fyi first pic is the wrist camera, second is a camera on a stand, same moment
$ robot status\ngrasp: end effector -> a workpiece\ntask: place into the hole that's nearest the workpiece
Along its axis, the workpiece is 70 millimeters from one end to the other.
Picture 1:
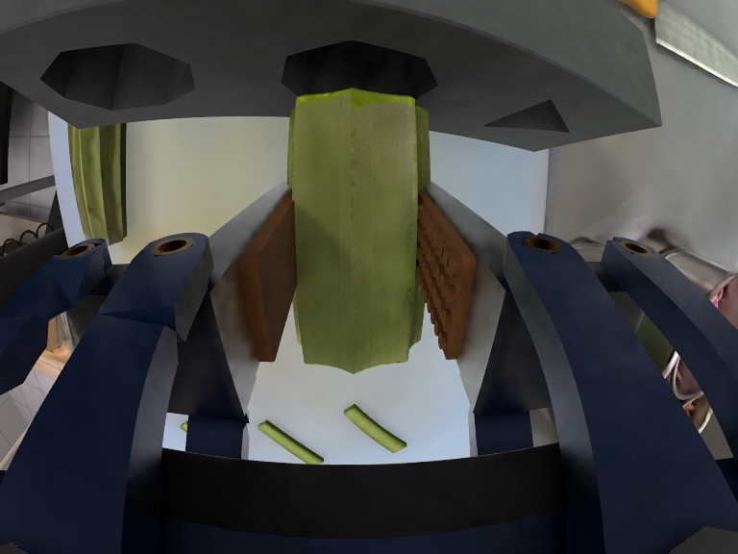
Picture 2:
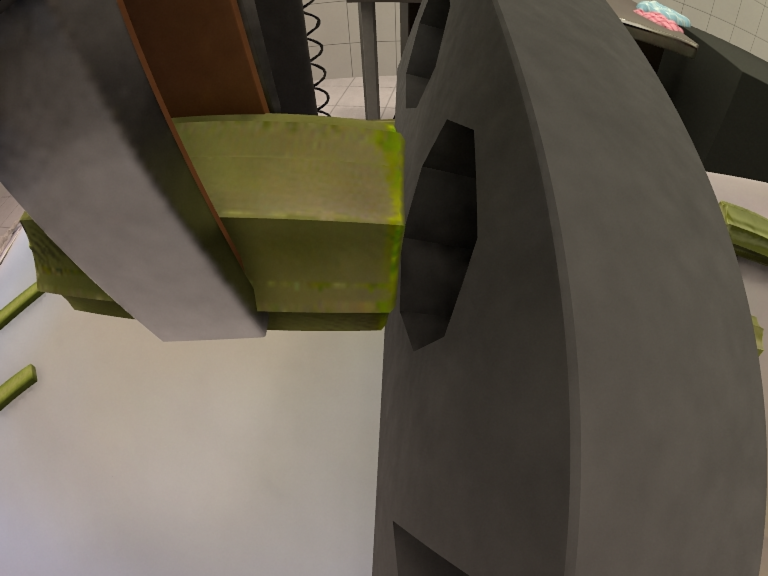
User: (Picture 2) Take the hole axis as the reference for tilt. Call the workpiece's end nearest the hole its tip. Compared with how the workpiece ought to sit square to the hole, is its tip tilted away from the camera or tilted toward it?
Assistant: Toward it
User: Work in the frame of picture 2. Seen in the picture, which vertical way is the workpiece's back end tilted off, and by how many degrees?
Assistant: Down, 6°
